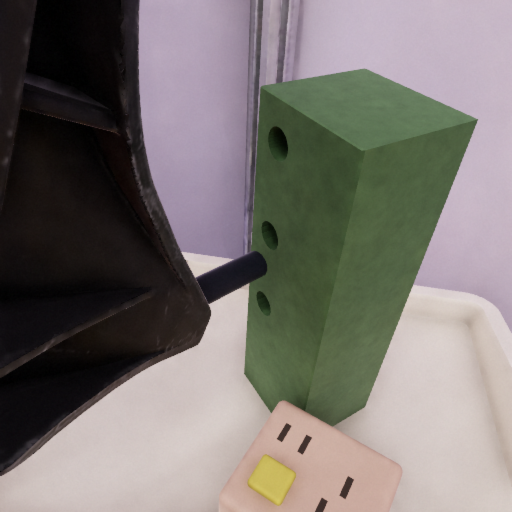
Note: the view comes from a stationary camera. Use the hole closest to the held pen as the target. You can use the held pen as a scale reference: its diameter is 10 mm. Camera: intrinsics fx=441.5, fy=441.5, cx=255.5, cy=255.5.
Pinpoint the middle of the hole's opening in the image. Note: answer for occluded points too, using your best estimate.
(269, 235)
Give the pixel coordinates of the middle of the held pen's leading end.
(257, 263)
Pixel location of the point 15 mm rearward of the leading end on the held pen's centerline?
(226, 279)
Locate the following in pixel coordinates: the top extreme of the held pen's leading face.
(252, 250)
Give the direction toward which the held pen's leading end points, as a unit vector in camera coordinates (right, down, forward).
[0.71, -0.34, 0.62]
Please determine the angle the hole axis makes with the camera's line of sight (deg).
62
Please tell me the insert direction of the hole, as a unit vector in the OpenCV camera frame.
[0.85, -0.31, 0.43]
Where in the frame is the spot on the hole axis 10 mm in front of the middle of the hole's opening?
(246, 243)
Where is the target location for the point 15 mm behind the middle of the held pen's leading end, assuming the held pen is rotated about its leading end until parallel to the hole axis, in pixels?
(220, 277)
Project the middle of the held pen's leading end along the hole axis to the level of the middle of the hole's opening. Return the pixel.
(281, 254)
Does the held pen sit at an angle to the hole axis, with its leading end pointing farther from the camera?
yes
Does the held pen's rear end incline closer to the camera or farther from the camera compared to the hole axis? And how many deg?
13° closer
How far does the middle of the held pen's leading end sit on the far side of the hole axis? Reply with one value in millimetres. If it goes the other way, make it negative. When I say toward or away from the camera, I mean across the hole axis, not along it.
-4
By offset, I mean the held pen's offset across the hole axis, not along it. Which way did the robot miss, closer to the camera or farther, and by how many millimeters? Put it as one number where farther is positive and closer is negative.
-4 mm
